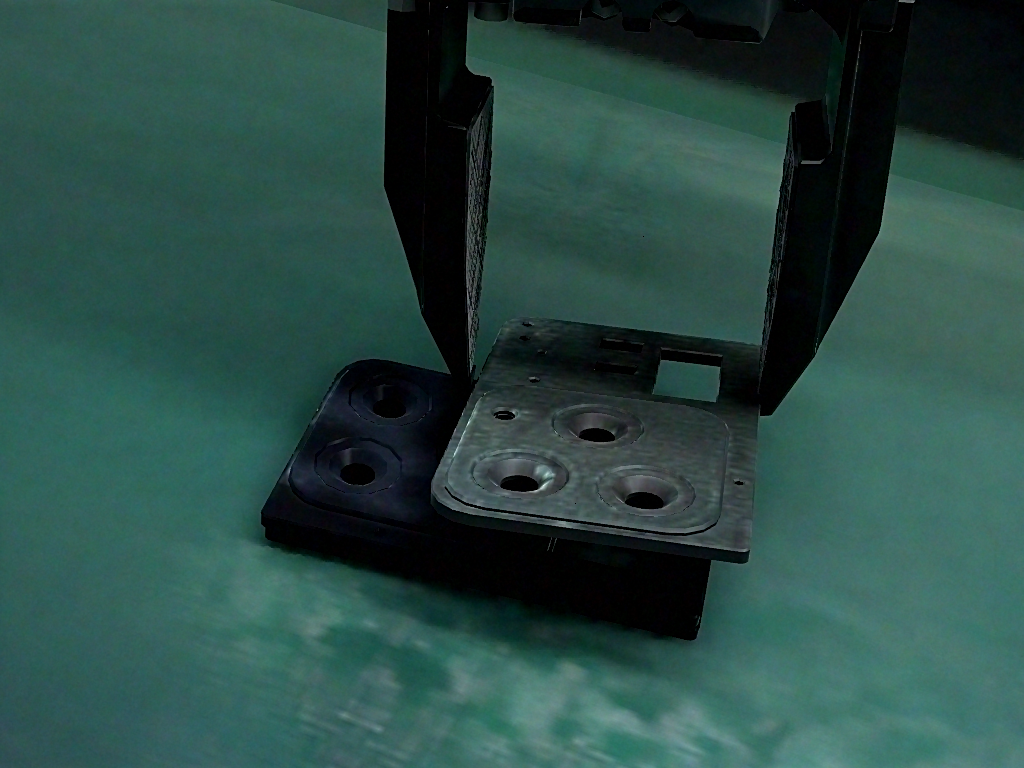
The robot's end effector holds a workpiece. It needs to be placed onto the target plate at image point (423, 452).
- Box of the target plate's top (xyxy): [257, 350, 569, 571]
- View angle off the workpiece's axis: 62°
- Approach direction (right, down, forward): [-0.11, 0.80, 0.59]
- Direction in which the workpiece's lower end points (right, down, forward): [-0.05, 0.89, 0.45]
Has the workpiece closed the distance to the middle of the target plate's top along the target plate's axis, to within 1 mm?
No
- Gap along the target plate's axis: 11 mm
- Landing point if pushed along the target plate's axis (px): [601, 477]
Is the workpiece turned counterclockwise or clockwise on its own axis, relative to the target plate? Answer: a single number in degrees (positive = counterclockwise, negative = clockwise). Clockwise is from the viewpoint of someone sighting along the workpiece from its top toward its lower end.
+2
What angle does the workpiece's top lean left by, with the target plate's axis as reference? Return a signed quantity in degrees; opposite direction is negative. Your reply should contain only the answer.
+4
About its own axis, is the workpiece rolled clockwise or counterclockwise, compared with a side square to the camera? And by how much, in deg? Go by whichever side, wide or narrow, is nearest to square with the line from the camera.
4° clockwise
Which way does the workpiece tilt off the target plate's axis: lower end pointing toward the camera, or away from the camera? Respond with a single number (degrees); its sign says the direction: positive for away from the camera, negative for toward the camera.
-9
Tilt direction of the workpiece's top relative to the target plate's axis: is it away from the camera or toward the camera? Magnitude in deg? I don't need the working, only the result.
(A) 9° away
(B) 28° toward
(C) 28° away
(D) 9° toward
A
